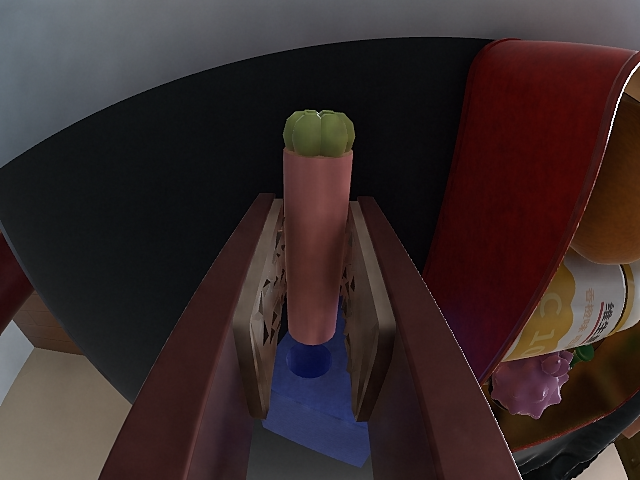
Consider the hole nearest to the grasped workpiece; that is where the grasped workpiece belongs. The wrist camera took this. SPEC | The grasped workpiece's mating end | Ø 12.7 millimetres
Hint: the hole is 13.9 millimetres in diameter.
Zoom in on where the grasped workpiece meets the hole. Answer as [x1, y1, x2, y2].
[180, 120, 460, 400]
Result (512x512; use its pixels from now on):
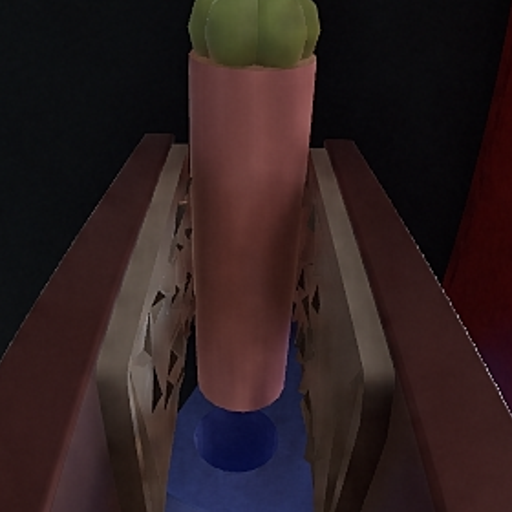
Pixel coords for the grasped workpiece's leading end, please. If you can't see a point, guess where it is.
(241, 386)
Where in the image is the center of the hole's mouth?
(236, 437)
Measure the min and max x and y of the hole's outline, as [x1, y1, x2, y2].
[194, 404, 278, 472]
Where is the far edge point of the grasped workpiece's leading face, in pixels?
(242, 356)
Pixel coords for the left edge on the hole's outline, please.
(193, 434)
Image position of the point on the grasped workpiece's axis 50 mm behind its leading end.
(253, 35)
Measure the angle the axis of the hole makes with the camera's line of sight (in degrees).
35.1°
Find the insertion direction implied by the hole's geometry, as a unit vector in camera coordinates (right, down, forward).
[-0.05, 0.84, 0.54]
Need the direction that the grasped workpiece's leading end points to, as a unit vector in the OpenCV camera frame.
[-0.04, 0.86, 0.50]
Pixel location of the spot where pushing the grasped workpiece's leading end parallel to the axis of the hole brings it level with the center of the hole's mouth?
(238, 439)
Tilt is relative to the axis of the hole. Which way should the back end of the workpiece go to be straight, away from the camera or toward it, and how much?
Toward the camera, 2.6 degrees.
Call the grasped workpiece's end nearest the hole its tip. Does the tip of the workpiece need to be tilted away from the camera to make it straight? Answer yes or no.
yes
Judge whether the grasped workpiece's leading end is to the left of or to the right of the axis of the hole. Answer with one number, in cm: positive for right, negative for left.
0.04
